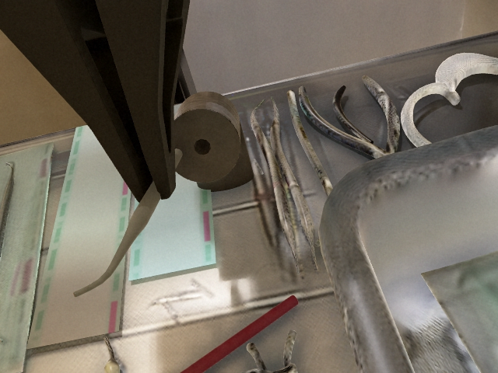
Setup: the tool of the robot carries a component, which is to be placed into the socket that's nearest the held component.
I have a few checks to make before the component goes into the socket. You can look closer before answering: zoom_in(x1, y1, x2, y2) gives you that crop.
zoom_in(110, 110, 230, 230)
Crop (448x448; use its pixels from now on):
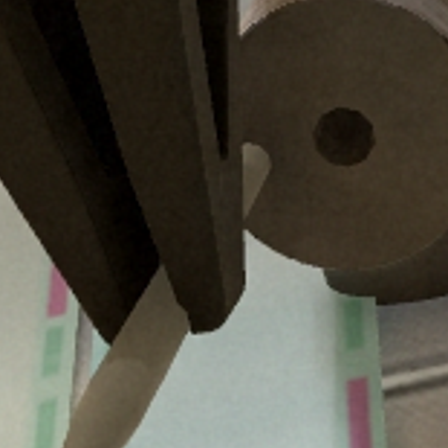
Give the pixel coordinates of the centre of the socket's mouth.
(344, 137)
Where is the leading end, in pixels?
(250, 162)
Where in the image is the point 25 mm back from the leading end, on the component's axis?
(223, 209)
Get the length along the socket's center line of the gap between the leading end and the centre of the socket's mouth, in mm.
1.9
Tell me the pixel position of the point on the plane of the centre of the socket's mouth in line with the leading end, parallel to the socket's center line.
(252, 158)
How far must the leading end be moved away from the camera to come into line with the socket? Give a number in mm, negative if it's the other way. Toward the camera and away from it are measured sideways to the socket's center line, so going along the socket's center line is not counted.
-6.4
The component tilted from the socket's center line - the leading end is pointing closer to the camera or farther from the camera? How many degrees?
4° farther
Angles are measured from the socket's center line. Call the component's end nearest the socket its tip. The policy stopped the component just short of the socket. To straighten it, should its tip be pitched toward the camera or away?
Its tip should be pitched toward the camera.
